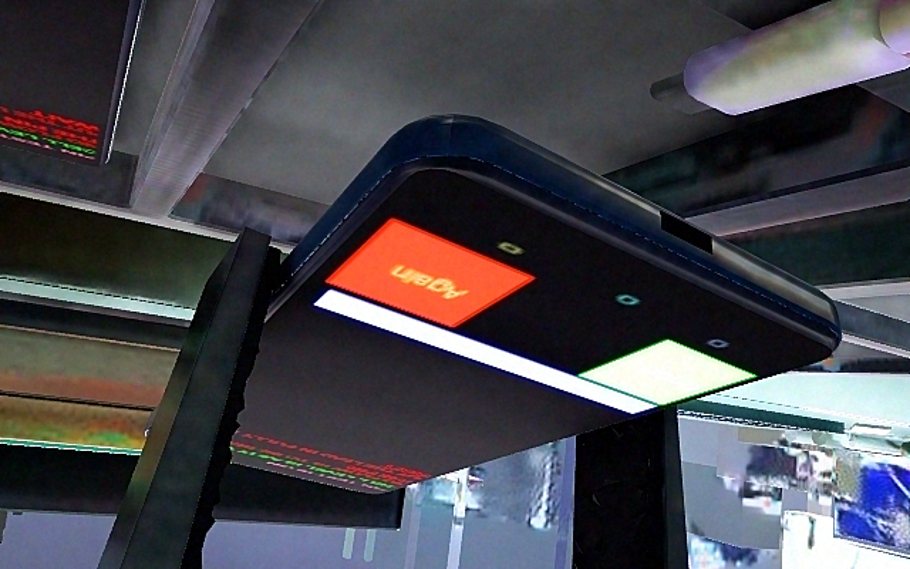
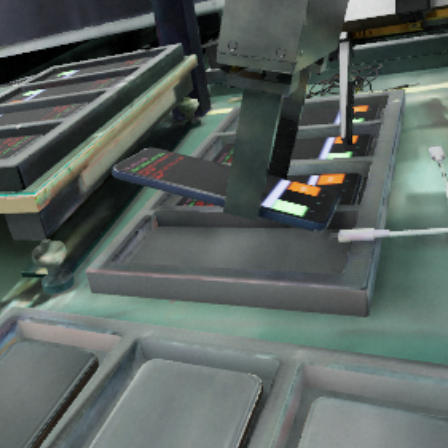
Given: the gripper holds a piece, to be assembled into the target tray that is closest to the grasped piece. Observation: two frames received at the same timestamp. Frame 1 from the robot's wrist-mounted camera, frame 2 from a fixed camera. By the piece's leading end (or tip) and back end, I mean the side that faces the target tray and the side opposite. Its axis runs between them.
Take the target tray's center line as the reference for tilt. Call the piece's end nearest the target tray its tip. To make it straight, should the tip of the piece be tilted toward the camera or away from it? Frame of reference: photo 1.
The tip should be tilted 18° toward the camera.

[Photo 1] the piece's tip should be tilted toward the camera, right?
yes

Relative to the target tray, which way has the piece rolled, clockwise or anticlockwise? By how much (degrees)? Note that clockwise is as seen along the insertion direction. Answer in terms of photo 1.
1 degree clockwise

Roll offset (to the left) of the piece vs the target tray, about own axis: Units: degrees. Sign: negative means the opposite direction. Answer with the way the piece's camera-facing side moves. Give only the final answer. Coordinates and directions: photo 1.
-1

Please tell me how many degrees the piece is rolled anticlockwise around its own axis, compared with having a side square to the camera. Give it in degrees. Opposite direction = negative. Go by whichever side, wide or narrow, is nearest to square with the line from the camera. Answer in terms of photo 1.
-24
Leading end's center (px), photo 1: (394, 372)
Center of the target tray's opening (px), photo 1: (429, 195)
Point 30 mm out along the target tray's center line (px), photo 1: (411, 329)
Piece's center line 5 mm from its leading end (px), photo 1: (391, 394)
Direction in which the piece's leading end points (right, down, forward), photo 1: [0.10, -0.87, 0.48]
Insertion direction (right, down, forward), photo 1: [0.12, -0.98, 0.17]
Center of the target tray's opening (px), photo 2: (231, 236)
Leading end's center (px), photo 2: (222, 189)
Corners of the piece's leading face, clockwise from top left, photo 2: (109, 177), (148, 155), (338, 202), (322, 235)
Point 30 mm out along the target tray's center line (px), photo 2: (225, 202)
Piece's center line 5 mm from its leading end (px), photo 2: (223, 183)
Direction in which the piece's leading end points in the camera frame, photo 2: [-0.08, 0.91, 0.41]
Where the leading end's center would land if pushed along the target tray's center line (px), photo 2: (230, 235)
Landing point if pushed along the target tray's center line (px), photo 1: (419, 194)

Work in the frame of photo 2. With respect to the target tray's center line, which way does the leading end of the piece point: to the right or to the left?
Left

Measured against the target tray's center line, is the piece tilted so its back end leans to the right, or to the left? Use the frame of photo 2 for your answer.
Right
